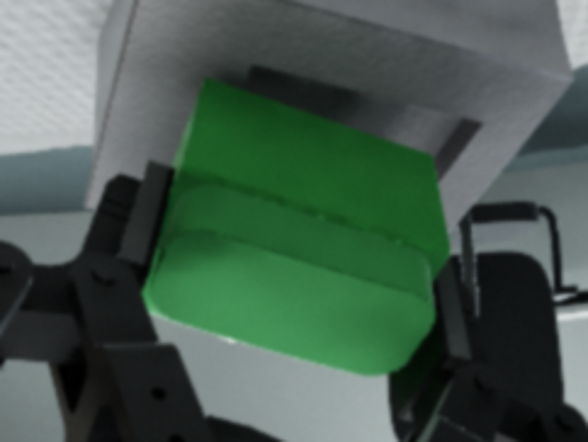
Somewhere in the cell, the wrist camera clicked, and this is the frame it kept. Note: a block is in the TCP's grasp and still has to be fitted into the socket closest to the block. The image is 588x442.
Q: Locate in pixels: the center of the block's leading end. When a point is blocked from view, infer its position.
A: (280, 205)

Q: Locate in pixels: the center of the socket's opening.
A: (331, 164)

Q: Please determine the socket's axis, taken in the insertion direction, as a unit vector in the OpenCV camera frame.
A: [0.06, -0.66, 0.75]

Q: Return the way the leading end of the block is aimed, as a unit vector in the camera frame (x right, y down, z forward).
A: [0.05, -0.40, 0.92]

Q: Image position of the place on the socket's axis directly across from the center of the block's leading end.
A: (330, 206)

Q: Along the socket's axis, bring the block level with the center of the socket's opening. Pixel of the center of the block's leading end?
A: (283, 163)

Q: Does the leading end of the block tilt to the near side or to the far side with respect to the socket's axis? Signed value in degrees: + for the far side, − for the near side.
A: 18

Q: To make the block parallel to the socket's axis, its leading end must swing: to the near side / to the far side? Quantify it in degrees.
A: Near side, 18°

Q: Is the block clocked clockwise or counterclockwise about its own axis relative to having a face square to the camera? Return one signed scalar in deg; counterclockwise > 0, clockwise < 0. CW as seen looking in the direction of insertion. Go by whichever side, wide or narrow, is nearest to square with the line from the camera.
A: -17

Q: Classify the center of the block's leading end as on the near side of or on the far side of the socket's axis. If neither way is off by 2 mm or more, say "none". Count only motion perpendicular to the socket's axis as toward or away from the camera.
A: none

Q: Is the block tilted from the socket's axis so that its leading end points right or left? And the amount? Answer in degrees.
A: 0°

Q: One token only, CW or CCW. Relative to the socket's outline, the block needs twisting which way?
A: CCW
